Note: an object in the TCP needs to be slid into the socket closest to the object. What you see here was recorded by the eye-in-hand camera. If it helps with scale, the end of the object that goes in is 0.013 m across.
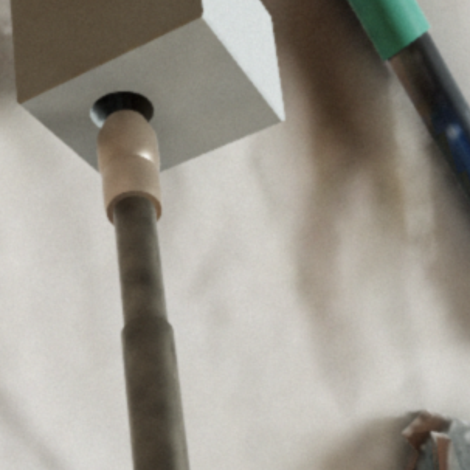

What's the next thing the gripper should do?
Swing the object's back end 13° to the far side, pivoting on its leading end. Then slide it straight in.
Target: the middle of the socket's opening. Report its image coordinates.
(122, 112)
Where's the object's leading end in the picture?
(124, 125)
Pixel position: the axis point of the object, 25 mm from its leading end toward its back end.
(134, 209)
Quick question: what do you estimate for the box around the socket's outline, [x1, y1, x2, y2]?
[90, 91, 153, 132]
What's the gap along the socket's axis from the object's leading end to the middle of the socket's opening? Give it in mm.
2.9 mm
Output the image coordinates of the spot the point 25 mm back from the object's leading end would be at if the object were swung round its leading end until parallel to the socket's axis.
(134, 227)
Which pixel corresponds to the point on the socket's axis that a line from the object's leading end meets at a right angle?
(123, 124)
